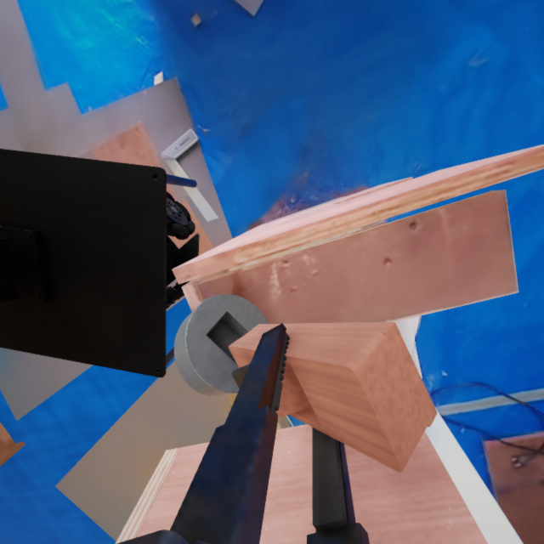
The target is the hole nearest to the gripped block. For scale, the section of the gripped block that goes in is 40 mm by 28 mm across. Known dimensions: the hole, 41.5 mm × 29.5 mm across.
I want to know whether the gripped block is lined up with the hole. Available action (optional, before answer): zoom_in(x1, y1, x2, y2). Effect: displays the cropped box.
zoom_in(130, 190, 410, 470)
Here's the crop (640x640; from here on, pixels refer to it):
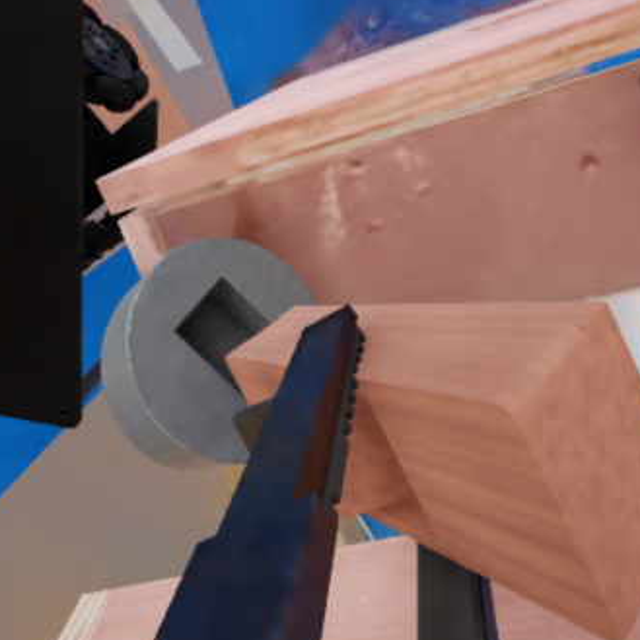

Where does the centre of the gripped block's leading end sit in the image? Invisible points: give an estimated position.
[289, 385]

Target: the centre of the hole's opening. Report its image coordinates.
[238, 340]

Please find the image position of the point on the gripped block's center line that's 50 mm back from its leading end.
[386, 408]

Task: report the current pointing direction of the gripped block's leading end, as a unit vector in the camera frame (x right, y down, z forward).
[-0.51, 0.18, 0.84]

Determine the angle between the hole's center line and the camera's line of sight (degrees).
31 degrees

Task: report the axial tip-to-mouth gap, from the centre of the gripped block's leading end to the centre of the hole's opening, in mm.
35.8 mm

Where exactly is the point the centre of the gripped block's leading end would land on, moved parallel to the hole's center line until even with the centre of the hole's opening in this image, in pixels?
[236, 406]

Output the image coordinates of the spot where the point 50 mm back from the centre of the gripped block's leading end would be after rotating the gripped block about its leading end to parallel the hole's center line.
[395, 344]

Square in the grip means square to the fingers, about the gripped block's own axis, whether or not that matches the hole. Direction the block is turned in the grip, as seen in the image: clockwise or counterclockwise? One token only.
clockwise

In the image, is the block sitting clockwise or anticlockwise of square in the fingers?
clockwise

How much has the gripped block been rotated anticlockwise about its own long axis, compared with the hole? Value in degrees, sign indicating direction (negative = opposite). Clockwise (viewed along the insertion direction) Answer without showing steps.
-15

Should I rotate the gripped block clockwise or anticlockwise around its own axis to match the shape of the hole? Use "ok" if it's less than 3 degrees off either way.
Anticlockwise

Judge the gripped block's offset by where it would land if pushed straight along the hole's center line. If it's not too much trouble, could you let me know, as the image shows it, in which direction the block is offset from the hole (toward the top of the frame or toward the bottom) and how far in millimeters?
Toward the bottom of the frame, 20.6 mm

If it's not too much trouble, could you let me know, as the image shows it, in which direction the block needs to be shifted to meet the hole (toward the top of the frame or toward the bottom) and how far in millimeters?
Toward the top of the frame, 20.6 mm

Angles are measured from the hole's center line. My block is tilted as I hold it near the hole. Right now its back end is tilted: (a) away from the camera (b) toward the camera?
b

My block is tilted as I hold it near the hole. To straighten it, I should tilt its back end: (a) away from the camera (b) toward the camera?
a

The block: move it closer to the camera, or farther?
Farther

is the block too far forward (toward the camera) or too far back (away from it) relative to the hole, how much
too far forward, 10.8 mm

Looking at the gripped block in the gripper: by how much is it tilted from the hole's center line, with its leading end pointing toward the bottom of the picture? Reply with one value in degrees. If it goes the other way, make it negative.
-14

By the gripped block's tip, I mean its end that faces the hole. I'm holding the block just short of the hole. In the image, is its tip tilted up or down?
Up
